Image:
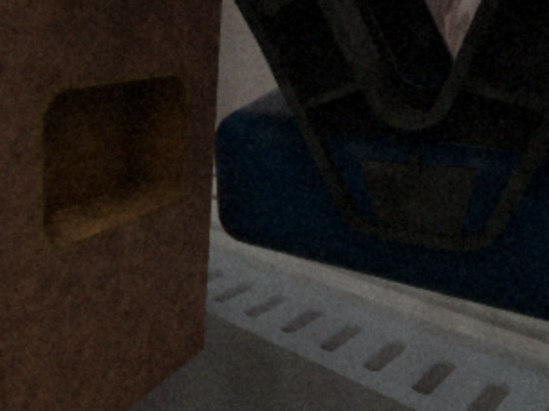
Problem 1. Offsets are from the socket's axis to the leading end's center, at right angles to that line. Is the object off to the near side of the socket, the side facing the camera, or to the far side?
far

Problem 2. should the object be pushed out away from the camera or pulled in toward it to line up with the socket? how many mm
pulled in toward the camera, 17.3 mm

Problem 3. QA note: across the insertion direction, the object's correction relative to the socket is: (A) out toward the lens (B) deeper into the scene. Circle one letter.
A

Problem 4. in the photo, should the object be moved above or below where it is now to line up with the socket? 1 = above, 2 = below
2

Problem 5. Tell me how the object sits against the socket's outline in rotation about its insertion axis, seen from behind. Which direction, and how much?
Counterclockwise, 9.3 degrees

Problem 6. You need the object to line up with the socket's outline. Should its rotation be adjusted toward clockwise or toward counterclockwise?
It should be adjusted toward clockwise.
